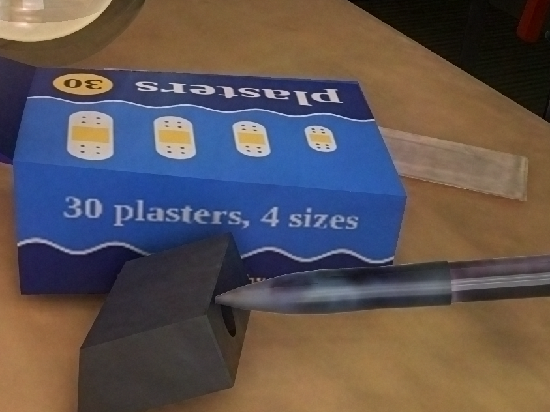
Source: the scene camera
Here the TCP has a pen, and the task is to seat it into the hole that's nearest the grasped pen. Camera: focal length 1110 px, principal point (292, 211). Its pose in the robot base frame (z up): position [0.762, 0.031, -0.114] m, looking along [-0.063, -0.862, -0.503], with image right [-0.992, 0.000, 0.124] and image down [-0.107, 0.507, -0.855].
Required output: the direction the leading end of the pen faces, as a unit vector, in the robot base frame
[0.98, 0.05, -0.18]

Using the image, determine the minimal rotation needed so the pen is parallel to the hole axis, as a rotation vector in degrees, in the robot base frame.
[-1, 15, -2]

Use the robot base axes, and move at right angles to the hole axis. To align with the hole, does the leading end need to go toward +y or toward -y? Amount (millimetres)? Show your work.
Move toward the bottom of the picture ≈ 4.2 mm, along [-0.36, 0.55, -0.76]
Move further from the camera ≈ 9.7 mm, along [-0.23, -0.84, -0.49]
y: 4.2 × 0.55 + 9.7 × -0.84 = -5.8 mm
=> -y, 5.8 mm

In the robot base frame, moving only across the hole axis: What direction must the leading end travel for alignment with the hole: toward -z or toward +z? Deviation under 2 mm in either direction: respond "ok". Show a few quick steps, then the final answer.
Move toward the bottom of the picture ≈ 4.2 mm, along [-0.36, 0.55, -0.76]
Move further from the camera ≈ 9.7 mm, along [-0.23, -0.84, -0.49]
z: 4.2 × -0.76 + 9.7 × -0.49 = -7.9 mm
=> -z

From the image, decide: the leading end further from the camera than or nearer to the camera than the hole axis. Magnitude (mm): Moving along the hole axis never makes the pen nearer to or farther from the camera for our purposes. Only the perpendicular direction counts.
Nearer, 9.7 mm

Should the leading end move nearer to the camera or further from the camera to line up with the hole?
Further

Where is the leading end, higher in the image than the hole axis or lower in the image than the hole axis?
Higher

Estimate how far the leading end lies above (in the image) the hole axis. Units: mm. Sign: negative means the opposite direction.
+4.2

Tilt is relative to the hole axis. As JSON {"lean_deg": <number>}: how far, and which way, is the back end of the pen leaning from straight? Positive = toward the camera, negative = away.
{"lean_deg": -11}

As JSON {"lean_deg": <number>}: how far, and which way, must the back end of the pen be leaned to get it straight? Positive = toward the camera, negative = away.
{"lean_deg": 11}

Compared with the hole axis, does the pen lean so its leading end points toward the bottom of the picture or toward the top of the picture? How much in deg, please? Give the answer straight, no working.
Up, 11 degrees

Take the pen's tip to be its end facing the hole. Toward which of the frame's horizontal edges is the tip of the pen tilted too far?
Toward the top edge
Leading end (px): (215, 299)
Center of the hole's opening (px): (228, 315)
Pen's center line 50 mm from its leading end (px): (445, 283)
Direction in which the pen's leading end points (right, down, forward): [-1.00, 0.07, -0.01]

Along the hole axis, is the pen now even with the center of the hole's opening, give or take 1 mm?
Yes
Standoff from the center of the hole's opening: 0.5 mm
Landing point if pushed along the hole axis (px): (212, 300)
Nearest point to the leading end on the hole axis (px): (230, 315)
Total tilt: 16 degrees
